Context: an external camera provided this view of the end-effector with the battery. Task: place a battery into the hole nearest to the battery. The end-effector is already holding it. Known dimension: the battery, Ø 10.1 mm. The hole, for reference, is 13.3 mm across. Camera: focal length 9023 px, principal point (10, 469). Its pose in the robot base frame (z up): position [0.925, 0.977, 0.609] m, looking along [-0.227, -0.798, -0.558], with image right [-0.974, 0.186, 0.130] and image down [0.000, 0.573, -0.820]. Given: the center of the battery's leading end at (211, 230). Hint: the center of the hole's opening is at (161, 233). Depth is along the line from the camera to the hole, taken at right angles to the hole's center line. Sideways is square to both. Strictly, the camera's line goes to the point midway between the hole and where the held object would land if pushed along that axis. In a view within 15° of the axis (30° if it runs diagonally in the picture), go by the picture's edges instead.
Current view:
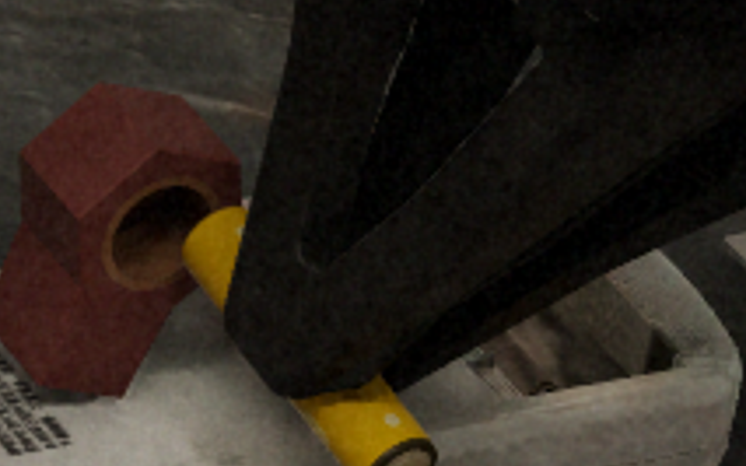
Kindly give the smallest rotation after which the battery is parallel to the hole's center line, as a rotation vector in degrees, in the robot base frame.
[10, 3, -5]
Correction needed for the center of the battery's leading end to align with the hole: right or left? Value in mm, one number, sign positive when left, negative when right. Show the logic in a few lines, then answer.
Leading end at (211, 230), hole at (161, 233)
Gap along the axis ≈ 3.1 mm
Pushed straight in, it lands at (199, 216)
Its miss has a component of 39.6 px right
Scale that way ≈ 8.47 px/mm
Offset = 39.6 / 8.47 = 4.7 mm
So: +4.7
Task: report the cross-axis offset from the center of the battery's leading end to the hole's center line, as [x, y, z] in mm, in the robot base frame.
[4.7, 1.4, -1.5]
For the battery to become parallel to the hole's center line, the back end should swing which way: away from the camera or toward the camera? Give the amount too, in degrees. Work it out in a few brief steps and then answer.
If it were straight, the battery would be seen about 45° from end-on
It's seen about 56° from end-on
Its back end leans 56 - 45 = 11° away from the camera, so its leading end points toward the camera
So: toward, 11 deg
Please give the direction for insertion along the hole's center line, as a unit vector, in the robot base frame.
[0.29, -0.96, 0.00]
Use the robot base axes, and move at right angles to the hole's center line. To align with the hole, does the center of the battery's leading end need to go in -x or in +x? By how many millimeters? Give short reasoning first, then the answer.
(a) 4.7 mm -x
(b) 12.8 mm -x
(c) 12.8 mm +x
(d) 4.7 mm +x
Move right ≈ -4.7 mm, along [-0.72, -0.22, 0.66]
Move away from the camera ≈ -2.1 mm, along [-0.63, -0.19, -0.75]
x: -4.7 × -0.72 + -2.1 × -0.63 = 4.7 mm
So: d
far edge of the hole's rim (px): (187, 263)
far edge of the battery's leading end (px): (227, 248)
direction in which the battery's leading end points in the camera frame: [-0.50, -0.67, 0.55]
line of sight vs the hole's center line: 45 deg
